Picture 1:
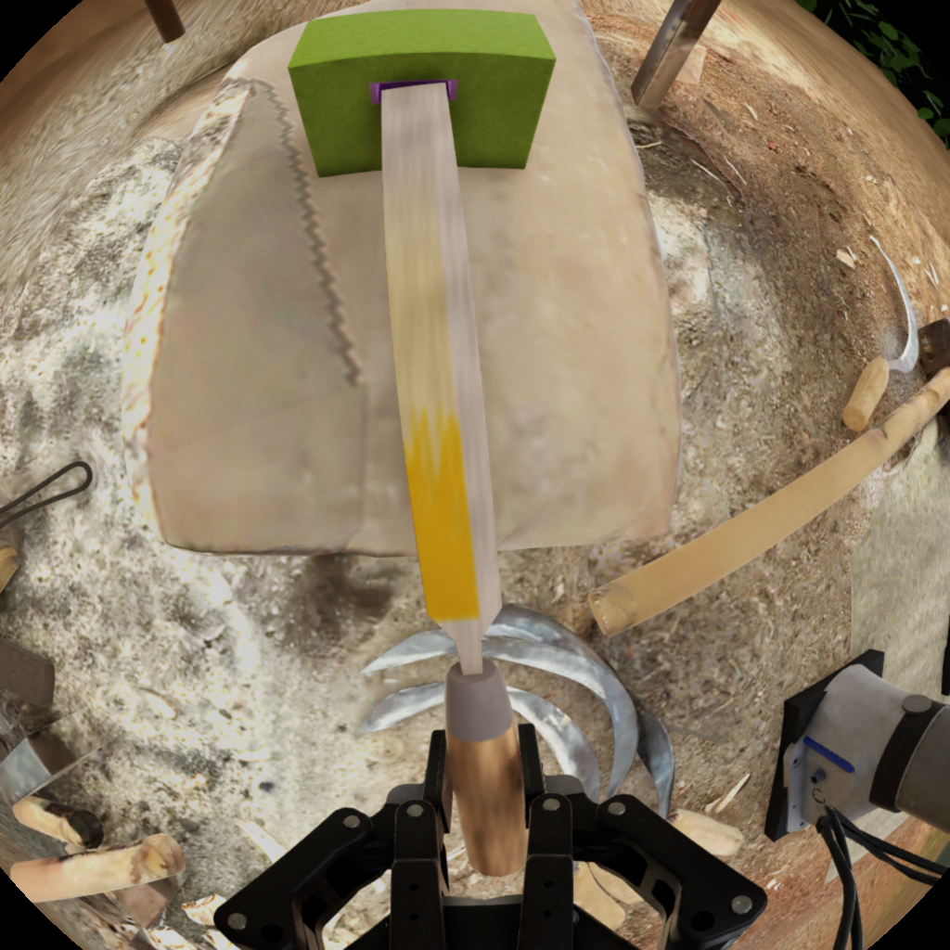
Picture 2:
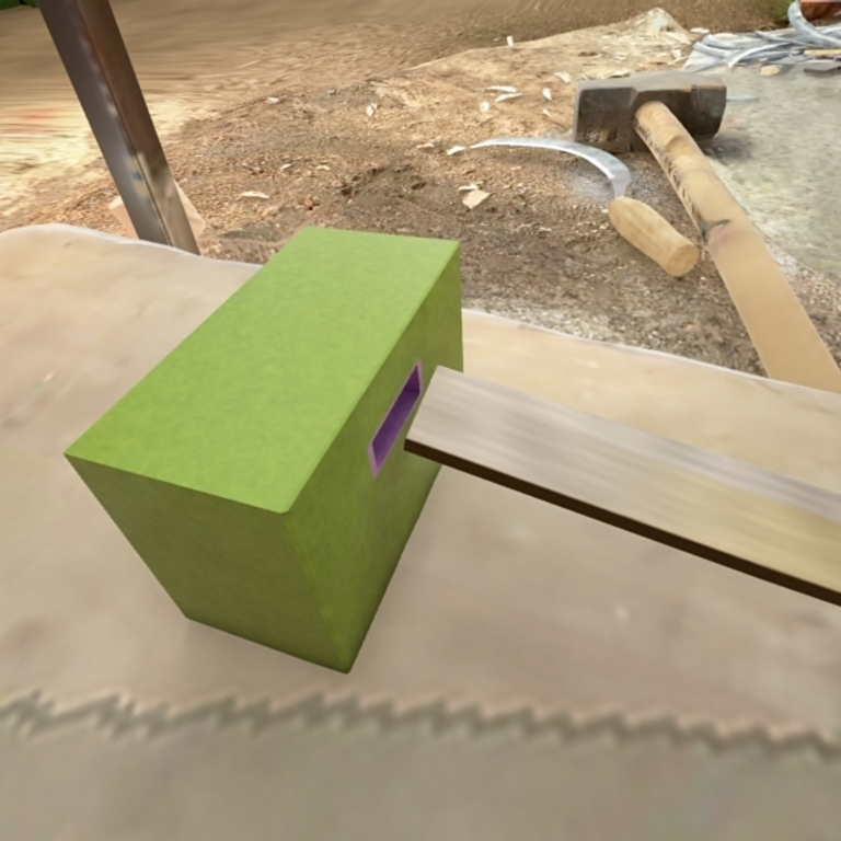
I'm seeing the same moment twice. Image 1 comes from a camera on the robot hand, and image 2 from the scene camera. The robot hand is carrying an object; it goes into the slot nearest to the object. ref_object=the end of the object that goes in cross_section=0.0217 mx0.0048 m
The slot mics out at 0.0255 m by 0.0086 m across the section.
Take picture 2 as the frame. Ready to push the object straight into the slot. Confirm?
Not yet. Swing the object's tail end 8 degrees toward the top of the picture and 11 degrees to the near side, pivoting on its leading end. Twist it 5 degrees clockwise, as seen from its tail end. Shift the object 2.9 mm toward the bottom of the picture and 2.8 mm to the far side. Then push it straight in.

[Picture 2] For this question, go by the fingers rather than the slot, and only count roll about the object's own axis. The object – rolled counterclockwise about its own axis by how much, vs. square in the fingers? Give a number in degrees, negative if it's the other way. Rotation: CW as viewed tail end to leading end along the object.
-2
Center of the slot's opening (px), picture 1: [413, 91]
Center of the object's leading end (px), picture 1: [413, 89]
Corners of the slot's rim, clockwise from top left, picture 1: [375, 84], [451, 80], [450, 99], [377, 102]
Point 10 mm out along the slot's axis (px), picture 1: [413, 105]
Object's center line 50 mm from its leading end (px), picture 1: [422, 206]
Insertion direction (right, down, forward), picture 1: [-0.08, -0.99, 0.10]
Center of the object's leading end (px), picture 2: [420, 405]
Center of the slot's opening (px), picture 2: [398, 415]
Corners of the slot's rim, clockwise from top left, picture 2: [417, 364], [420, 392], [377, 471], [371, 442]
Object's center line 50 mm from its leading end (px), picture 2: [656, 485]
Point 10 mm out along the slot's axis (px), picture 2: [442, 424]
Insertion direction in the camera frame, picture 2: [-0.94, -0.19, 0.30]
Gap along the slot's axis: 5.5 mm
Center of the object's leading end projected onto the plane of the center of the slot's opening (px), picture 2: [396, 401]
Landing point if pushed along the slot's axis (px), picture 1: [413, 82]

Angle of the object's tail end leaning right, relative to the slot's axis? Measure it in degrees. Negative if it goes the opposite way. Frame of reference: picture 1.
2

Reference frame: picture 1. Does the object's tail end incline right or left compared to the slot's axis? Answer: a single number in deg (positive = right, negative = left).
2

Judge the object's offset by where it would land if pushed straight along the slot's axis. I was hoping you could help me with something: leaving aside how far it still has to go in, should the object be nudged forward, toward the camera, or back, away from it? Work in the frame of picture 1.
back

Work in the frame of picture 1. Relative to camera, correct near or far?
Far
